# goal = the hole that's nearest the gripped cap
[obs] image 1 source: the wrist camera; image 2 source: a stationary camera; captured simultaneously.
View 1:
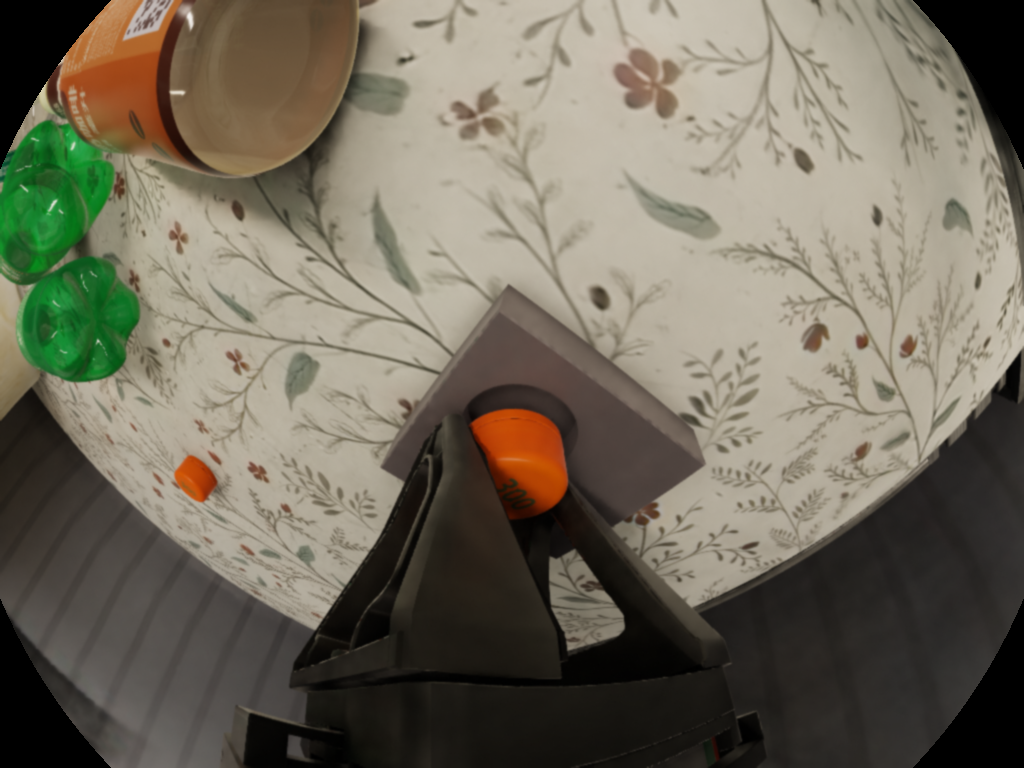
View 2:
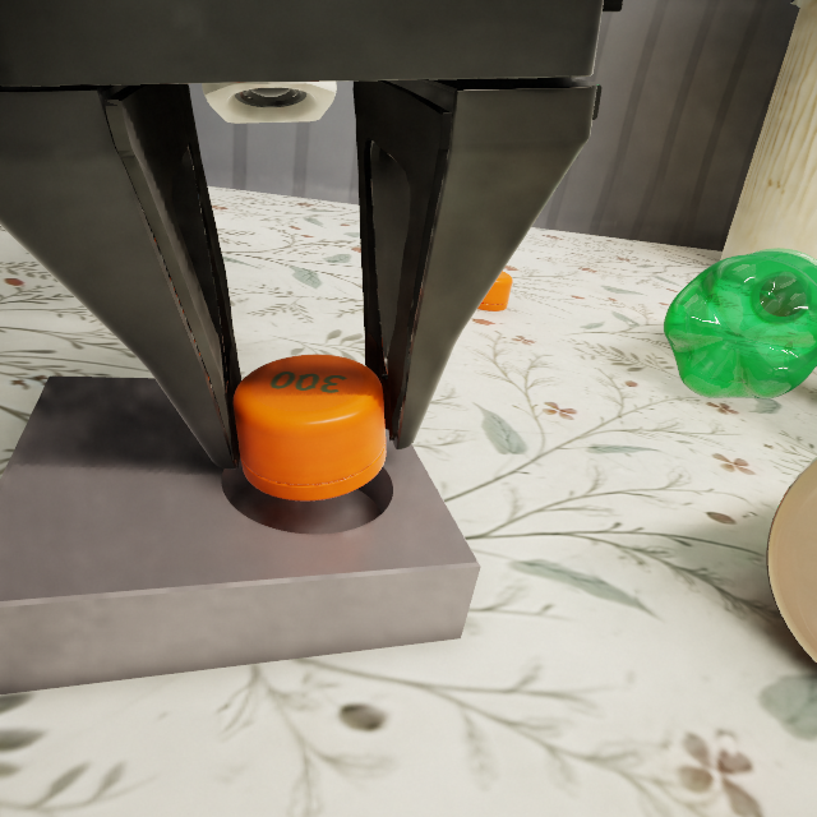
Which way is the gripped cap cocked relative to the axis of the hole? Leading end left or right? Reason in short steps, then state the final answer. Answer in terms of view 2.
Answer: Leading end at (315, 455)
10 mm back along its center line: (311, 416)
If it were straight, that would be at (319, 414)
The difference has a component of 8.2 px left
At about 4.92 px/mm, that's 8.2 / 4.92 = 1.7 mm
Its tail end leans asin(1.7 / 10) = 10° that way, so its leading end points right
=> Right
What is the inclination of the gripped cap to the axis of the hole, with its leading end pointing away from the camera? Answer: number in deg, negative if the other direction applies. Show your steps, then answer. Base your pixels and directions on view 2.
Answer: If it were straight, the gripped cap would be seen about 58° from end-on
It's seen about 55° from end-on
Its tail end leans 58 - 55 = 3° toward the camera, so its leading end points away from the camera
=> 3
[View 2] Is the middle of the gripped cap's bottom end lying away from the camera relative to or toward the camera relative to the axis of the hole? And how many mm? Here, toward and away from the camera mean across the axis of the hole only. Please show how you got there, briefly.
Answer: View 2: leading end at (315, 455), hole at (309, 479)
View 1: leading end at (510, 445), hole at (518, 433)
Let g be the gap along the axis, d the offset away from view 2's camera, and s the offset to the right in view 2
s ≈ 0.6 mm
In view 2 it looks 5.2 mm out along the axis: 0.83 g + 0.56 d = 5.2
In view 1 it looks -1.7 mm across the axis (right is positive): -0.67 d - 0.74 s = -1.7
Solving: g = 5.0 mm, d = 1.9 mm
=> 1.9 mm away
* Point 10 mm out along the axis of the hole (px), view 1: (515, 456)
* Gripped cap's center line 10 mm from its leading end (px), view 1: (512, 471)
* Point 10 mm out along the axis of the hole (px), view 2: (314, 439)
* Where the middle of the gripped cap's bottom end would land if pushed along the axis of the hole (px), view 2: (312, 475)
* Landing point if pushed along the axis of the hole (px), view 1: (512, 434)
